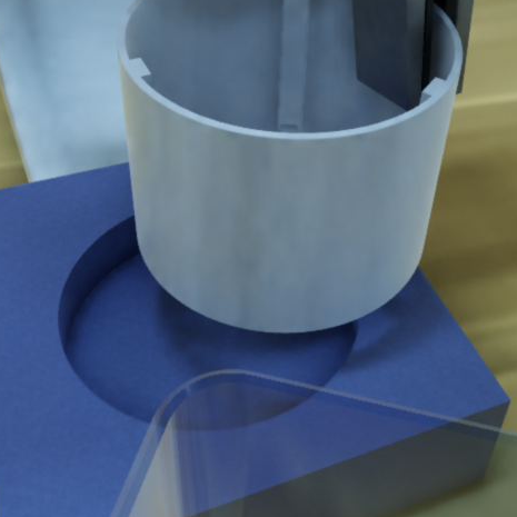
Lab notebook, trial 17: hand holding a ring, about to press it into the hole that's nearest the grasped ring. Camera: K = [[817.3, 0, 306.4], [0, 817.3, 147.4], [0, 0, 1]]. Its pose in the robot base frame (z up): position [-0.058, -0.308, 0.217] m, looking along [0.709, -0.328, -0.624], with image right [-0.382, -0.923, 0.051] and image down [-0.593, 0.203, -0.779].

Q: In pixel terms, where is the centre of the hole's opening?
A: [212, 297]
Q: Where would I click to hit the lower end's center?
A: [281, 217]
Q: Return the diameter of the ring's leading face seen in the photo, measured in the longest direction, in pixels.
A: 287
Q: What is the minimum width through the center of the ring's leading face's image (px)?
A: 202
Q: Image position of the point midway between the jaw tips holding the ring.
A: [408, 82]
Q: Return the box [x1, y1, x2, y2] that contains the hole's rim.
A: [59, 196, 360, 430]
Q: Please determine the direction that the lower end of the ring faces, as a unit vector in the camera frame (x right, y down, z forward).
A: [-0.06, 0.77, 0.63]
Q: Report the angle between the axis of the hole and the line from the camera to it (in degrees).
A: 41.0
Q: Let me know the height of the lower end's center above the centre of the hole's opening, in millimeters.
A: 15.3
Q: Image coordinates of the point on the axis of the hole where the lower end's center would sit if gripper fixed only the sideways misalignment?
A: [211, 259]
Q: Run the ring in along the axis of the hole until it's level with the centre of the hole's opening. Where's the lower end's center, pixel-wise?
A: [280, 254]
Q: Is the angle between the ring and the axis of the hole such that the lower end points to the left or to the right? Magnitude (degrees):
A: 0.3° left
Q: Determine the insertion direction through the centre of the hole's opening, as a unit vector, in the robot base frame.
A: [0.00, 0.00, -1.00]
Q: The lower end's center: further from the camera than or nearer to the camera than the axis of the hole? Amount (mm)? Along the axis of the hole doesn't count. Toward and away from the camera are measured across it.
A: 16.5 mm further
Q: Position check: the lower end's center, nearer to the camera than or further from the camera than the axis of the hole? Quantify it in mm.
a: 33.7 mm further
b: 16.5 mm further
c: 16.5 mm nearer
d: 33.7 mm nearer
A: b
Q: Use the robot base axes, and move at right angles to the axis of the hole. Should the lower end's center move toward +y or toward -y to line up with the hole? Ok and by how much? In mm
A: 24.1 mm +y
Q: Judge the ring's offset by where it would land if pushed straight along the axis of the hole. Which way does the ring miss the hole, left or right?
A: right
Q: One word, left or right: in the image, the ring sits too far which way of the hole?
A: right
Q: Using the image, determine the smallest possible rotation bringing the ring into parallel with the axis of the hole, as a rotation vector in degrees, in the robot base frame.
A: [0, 1, 0]
